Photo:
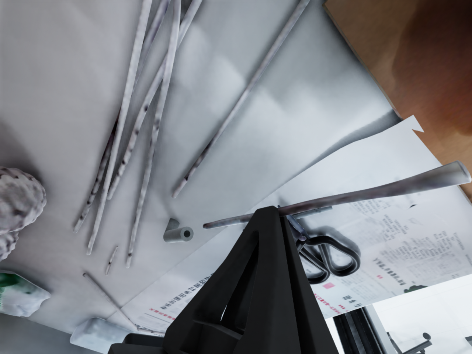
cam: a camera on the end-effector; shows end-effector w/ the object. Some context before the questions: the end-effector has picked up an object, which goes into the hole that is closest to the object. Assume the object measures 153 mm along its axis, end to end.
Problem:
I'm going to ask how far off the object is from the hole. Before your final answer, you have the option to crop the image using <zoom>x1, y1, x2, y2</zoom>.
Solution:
<zoom>140, 180, 240, 280</zoom>
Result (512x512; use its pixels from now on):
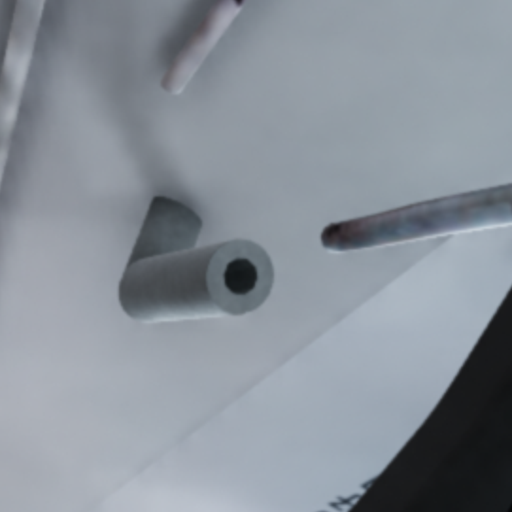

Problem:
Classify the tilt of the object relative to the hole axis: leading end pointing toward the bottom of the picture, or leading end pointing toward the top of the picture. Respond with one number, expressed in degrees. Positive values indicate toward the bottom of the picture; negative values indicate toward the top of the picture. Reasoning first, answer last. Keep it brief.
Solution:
Leading end at (333, 238)
30 mm back along its center line: (435, 217)
If it were straight, that would be at (437, 219)
The difference has a component of 2.4 px toward the top of the picture
At about 7.24 px/mm, that's 2.4 / 7.24 = 0.3 mm
Its tail end leans asin(0.3 / 30) = 1° that way, so its leading end points toward the bottom of the picture
Final answer: 1

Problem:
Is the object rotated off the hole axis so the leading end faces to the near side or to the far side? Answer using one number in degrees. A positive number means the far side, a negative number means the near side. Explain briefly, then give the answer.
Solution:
If it were straight, the object would be seen about 29° from end-on
It's seen about 29° from end-on
Its tail end leans 29 - 29 = 0°
Final answer: 0

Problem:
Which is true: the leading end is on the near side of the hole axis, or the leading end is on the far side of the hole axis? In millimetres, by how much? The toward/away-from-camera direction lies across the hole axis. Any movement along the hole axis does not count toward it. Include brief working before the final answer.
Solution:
Leading end at (333, 238), hole at (240, 276)
Gap along the axis ≈ 25.2 mm
Pushed straight in, it lands at (264, 250)
Its miss has a component of 26.5 px to the far side
Scale that way ≈ 5.24 px/mm
Offset = 26.5 / 5.24 = 5.1 mm
Final answer: far side, 5.1 mm
